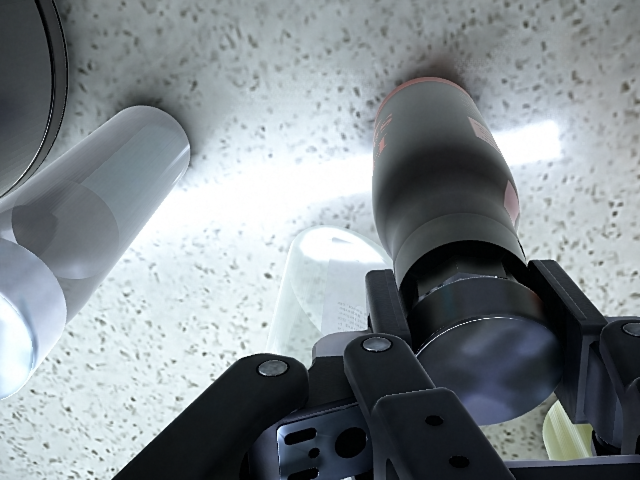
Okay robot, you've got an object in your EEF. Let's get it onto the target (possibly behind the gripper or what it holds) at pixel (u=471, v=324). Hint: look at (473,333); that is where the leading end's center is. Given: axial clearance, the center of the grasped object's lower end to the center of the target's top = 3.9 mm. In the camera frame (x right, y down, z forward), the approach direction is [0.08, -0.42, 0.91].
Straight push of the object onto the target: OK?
No. Tilt the object's back end 3 degrees left and 11 degrees towards the camera, pivoting on its leading end. Then push it straight on.

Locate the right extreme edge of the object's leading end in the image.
(549,316)

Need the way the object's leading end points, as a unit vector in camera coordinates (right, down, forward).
[-0.02, -0.57, 0.82]

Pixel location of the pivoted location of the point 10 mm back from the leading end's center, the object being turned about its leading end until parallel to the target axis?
(480,359)

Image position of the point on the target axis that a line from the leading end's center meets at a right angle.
(473,334)

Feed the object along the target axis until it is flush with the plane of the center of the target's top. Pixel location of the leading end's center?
(471,324)
